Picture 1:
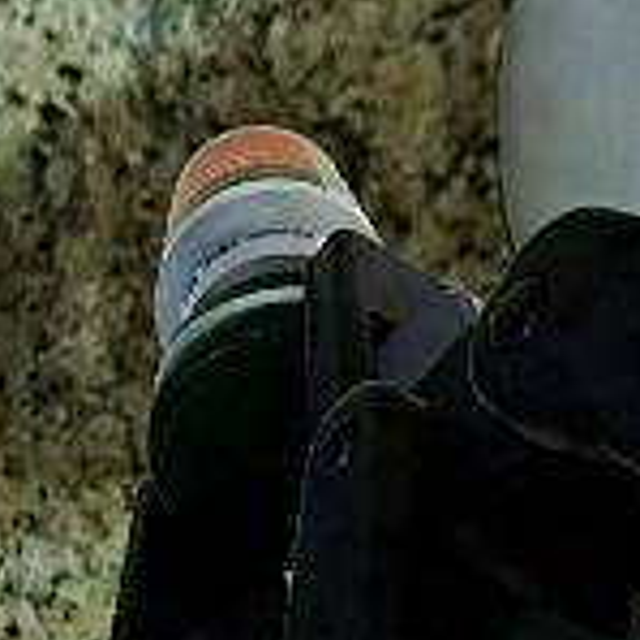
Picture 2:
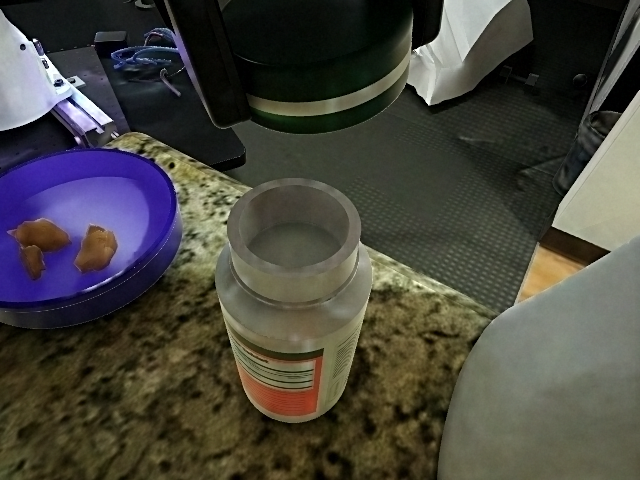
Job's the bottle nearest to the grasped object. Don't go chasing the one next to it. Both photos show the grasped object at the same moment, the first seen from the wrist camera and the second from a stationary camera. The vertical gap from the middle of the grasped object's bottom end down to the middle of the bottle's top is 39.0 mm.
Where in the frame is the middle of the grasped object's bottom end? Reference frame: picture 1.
(300, 395)
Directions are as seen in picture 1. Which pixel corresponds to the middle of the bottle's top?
(284, 351)
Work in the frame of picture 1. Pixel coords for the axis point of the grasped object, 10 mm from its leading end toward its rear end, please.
(301, 442)
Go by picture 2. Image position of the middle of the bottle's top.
(294, 222)
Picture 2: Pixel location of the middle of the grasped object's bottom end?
(317, 73)
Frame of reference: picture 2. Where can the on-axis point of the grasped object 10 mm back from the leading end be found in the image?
(312, 29)
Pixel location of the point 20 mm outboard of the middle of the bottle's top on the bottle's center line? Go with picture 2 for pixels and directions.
(294, 166)
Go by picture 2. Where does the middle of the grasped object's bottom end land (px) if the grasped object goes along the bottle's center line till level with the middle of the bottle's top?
(312, 199)
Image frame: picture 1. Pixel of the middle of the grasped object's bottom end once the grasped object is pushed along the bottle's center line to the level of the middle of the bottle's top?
(280, 297)
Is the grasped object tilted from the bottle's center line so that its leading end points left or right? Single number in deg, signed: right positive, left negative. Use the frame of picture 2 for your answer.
9
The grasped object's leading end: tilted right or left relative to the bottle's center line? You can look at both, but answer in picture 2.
right
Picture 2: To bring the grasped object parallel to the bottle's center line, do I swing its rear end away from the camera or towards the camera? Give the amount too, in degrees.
away, 7°
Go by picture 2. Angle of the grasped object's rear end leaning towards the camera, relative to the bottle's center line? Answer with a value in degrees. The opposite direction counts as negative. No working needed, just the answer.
7
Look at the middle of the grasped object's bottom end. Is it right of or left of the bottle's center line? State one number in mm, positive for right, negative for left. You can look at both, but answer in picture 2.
4.9
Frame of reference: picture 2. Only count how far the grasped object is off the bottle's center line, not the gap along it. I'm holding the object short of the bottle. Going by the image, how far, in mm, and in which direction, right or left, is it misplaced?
4.9 mm, right
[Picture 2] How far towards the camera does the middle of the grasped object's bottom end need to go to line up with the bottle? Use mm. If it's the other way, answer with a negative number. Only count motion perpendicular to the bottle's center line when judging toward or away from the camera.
9.3
